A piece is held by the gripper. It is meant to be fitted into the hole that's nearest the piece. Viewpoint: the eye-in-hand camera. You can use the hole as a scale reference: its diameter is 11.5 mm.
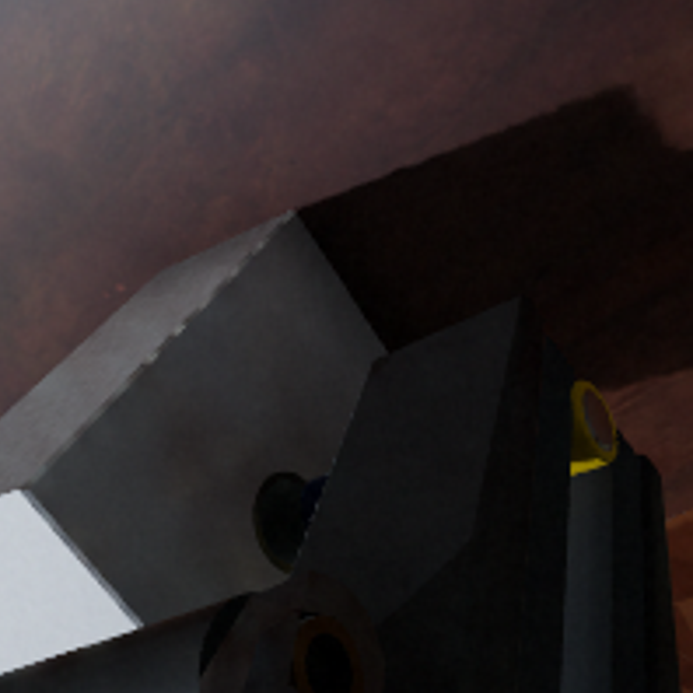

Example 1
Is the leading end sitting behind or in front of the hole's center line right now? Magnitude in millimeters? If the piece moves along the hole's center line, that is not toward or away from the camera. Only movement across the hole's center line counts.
2.3 mm behind
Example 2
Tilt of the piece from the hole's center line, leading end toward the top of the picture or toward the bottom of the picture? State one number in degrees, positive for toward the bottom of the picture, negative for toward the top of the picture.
+4.7
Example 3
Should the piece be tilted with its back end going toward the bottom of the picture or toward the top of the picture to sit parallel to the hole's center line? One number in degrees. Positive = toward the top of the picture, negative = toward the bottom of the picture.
-4.7
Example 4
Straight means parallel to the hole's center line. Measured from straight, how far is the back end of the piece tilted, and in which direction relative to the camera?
3.7°, away from the camera
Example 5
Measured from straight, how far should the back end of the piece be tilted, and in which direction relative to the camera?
3.7°, toward the camera
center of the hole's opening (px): (290, 521)
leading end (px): (315, 517)
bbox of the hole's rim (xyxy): [260, 480, 318, 564]
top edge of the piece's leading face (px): (306, 483)
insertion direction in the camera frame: [-0.79, 0.27, 0.55]
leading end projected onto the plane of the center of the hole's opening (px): (301, 520)
